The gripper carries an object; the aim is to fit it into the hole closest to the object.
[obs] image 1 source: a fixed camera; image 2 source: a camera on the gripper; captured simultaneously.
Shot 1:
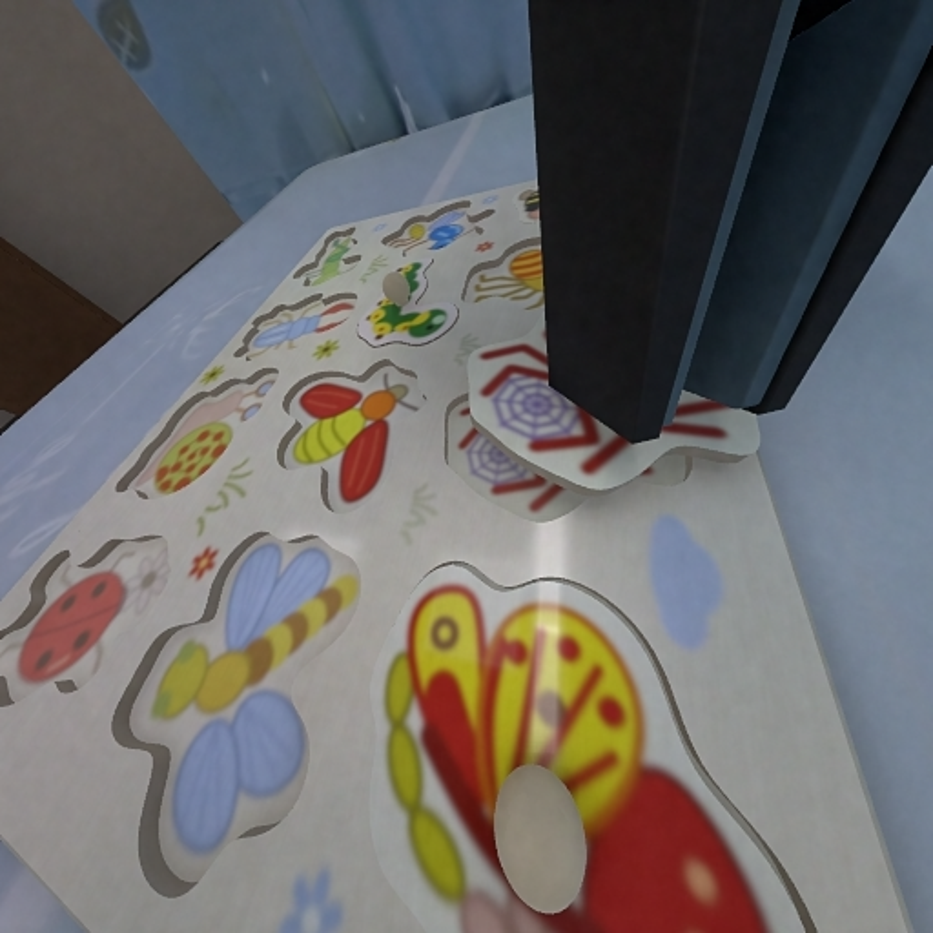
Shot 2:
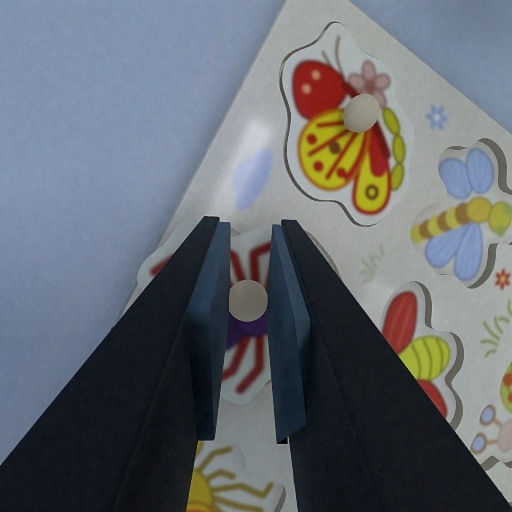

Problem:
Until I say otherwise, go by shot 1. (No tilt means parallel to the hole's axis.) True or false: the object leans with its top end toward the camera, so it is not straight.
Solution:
False
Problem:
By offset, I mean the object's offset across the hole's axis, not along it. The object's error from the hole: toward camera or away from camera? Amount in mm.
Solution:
Away from camera, 4 mm.
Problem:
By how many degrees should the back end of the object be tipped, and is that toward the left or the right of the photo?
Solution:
9°, toward the left.
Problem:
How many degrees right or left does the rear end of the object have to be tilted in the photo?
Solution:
9° left.
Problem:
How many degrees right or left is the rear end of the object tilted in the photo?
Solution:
9° right.
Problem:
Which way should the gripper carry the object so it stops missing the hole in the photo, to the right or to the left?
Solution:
It should carry it to the left.
